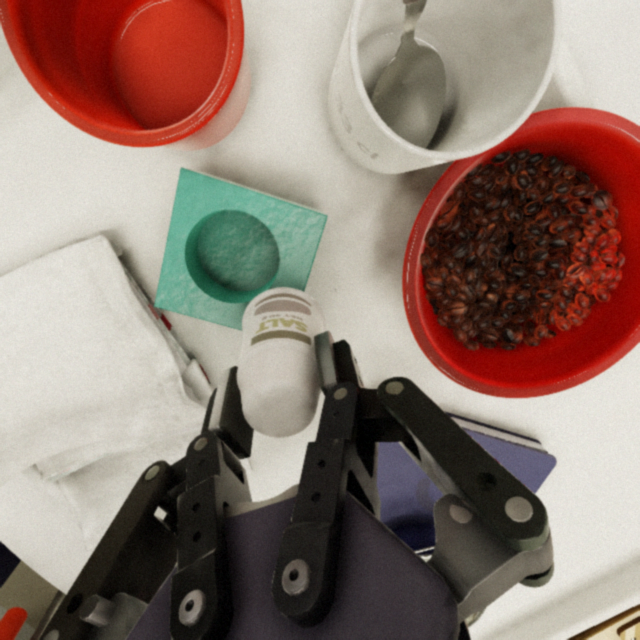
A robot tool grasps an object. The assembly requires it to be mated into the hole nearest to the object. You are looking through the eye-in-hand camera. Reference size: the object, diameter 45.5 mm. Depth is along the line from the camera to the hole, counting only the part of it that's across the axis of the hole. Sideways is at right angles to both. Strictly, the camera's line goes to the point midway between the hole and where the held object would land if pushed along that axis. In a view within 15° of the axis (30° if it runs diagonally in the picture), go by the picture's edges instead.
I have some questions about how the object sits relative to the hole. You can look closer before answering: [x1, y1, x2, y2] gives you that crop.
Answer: [140, 220, 440, 520]
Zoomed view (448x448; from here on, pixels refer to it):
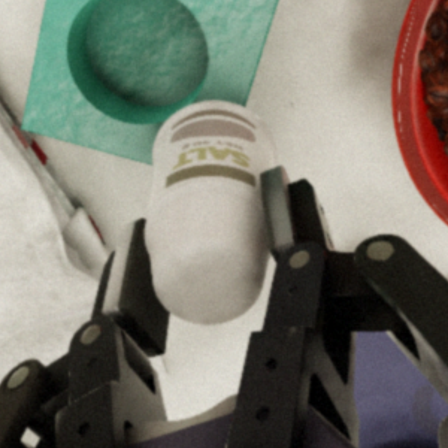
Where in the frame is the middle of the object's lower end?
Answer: (215, 156)
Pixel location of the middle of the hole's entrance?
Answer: (138, 57)
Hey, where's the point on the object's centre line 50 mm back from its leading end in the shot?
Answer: (211, 239)
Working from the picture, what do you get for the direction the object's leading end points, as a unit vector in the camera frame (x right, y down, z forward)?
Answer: [-0.06, -0.47, 0.88]
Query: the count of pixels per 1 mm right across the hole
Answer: 2.8
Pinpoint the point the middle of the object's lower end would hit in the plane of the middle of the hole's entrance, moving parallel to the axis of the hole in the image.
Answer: (216, 147)
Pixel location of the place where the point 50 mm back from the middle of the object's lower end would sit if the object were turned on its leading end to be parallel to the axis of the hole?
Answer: (208, 215)
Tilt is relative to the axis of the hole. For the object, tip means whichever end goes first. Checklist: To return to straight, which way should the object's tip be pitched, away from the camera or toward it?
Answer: The tip should be pitched 8° away from the camera.
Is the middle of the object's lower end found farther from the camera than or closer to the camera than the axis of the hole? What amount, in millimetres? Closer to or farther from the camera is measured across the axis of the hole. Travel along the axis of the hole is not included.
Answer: Farther, 20.4 mm
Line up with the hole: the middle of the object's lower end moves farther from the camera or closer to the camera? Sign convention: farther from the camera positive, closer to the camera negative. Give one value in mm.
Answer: -20.4
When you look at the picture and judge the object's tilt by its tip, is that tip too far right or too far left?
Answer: The tip is too far left.
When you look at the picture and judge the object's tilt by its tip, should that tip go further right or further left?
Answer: The tip should go further right.
